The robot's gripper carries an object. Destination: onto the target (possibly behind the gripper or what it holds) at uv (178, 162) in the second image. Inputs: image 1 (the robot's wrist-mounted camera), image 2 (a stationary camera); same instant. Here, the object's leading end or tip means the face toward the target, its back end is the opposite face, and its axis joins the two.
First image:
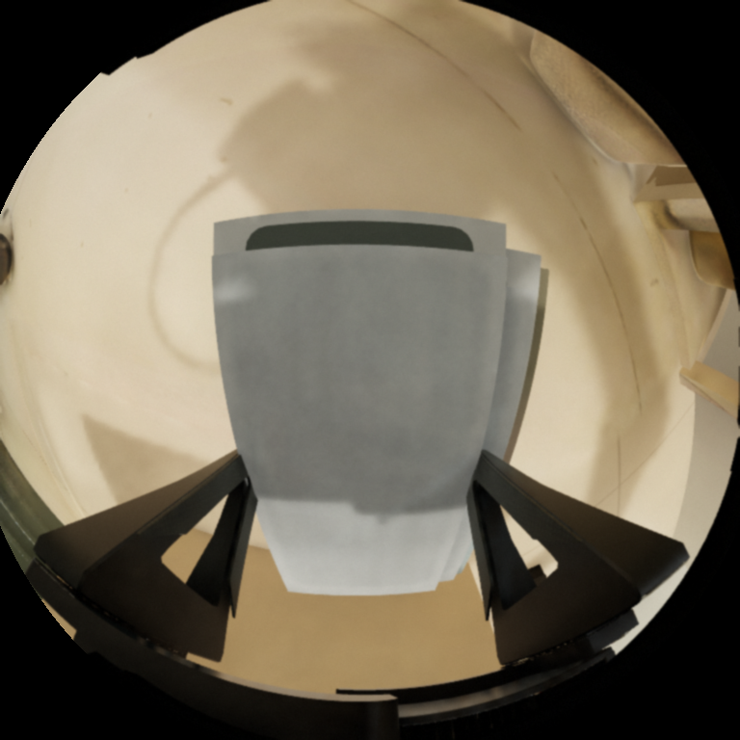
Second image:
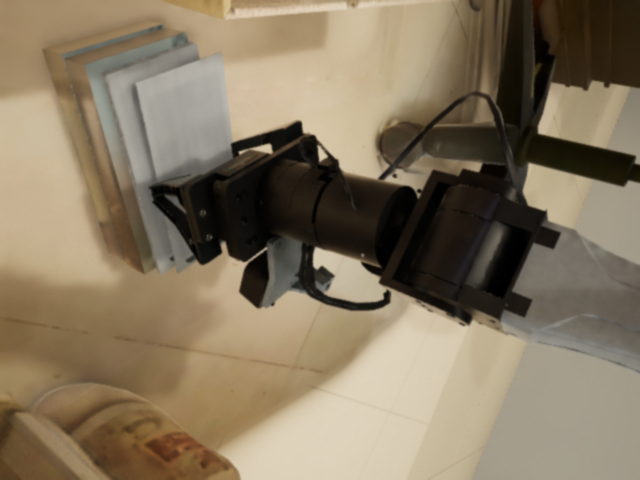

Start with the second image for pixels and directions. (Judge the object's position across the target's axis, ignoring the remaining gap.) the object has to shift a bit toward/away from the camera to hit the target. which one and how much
toward, 18 mm

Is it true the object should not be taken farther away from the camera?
Yes

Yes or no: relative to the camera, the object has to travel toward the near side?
Yes

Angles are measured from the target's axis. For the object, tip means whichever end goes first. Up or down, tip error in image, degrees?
Up 2°

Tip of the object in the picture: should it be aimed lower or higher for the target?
lower
